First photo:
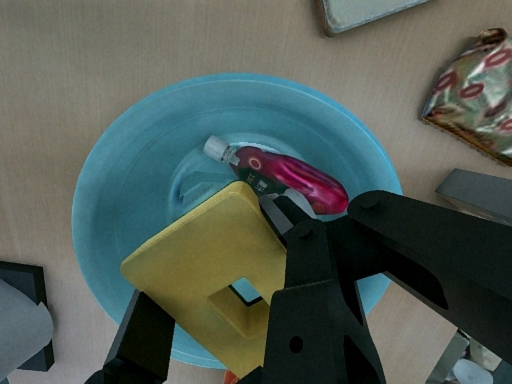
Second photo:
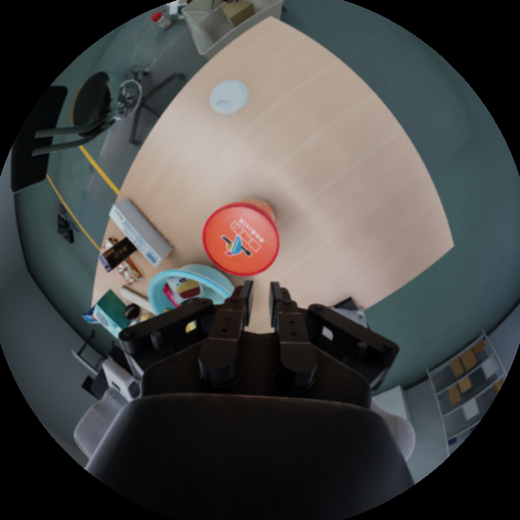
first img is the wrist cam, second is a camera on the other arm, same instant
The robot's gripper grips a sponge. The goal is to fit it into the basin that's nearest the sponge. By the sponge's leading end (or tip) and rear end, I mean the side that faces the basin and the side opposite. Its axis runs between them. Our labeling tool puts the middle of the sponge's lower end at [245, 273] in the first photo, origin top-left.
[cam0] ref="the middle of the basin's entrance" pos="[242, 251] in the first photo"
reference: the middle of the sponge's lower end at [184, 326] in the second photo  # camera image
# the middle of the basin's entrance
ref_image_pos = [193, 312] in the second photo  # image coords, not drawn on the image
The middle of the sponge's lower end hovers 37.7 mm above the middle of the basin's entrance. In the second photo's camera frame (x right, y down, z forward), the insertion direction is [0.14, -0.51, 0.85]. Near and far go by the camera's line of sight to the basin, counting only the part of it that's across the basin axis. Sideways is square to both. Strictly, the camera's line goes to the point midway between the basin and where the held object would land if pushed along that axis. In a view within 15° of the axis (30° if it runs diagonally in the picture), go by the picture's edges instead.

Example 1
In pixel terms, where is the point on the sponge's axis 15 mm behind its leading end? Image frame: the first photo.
[245, 293]

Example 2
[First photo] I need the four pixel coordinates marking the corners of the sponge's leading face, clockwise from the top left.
[142, 241], [243, 173], [334, 300], [247, 345]

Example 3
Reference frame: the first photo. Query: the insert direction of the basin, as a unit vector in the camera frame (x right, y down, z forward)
[-0.03, -0.31, 0.95]

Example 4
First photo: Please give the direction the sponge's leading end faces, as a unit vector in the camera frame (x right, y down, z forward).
[-0.03, -0.32, 0.95]

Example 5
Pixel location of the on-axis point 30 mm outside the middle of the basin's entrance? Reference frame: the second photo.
[188, 322]

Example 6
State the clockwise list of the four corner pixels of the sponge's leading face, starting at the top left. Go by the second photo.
[165, 307], [193, 313], [201, 342], [176, 335]

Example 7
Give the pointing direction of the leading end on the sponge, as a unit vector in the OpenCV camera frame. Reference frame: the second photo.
[0.13, -0.50, 0.86]

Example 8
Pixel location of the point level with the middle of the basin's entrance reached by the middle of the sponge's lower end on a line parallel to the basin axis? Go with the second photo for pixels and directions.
[190, 314]

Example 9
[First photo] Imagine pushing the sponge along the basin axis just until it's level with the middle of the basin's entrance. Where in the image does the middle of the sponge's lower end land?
[246, 239]

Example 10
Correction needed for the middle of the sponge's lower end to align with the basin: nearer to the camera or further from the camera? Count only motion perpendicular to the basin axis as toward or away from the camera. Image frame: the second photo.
Nearer

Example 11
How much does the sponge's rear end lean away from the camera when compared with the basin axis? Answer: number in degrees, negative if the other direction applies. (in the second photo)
-0.8

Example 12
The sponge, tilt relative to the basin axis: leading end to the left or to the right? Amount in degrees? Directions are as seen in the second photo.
0.0°

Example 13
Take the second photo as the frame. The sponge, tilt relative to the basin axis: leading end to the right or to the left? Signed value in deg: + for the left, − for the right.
0.0
